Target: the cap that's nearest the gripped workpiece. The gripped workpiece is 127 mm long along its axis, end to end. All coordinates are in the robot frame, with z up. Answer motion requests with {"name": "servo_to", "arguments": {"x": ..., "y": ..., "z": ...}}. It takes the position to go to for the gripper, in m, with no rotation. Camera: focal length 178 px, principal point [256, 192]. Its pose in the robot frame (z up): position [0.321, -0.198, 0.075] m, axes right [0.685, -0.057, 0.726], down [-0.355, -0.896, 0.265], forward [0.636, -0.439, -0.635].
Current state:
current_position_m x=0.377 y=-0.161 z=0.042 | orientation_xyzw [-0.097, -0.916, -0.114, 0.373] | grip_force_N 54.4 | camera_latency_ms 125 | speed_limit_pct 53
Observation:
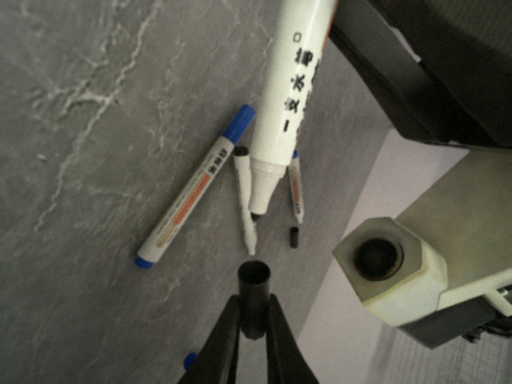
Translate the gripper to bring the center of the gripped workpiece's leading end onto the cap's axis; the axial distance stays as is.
{"name": "servo_to", "arguments": {"x": 0.377, "y": -0.161, "z": 0.042}}
